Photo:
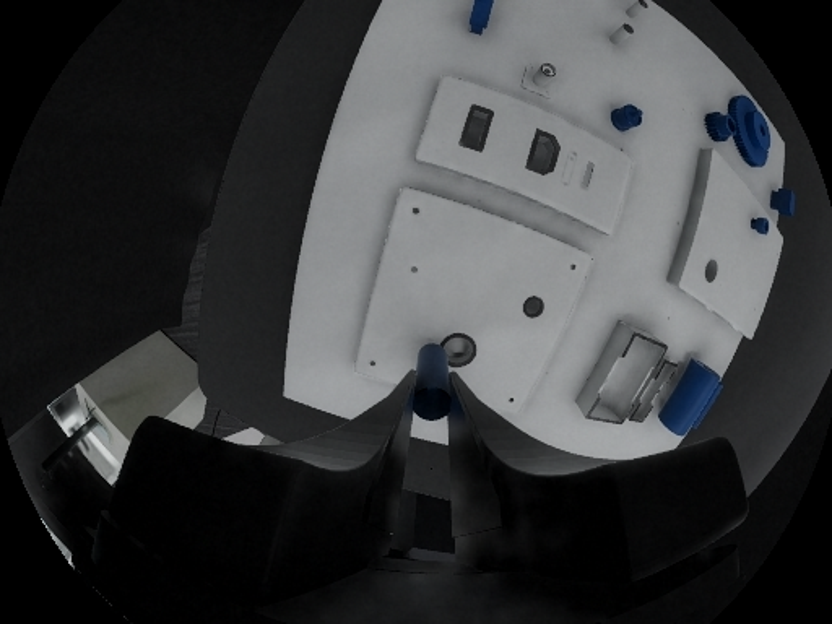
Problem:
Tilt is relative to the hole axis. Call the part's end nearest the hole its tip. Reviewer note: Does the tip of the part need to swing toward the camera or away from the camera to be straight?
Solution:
The tip needs to swing 5° toward the camera.
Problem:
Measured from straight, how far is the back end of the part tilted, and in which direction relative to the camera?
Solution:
5°, toward the camera
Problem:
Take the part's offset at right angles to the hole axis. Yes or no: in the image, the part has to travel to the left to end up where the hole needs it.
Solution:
No
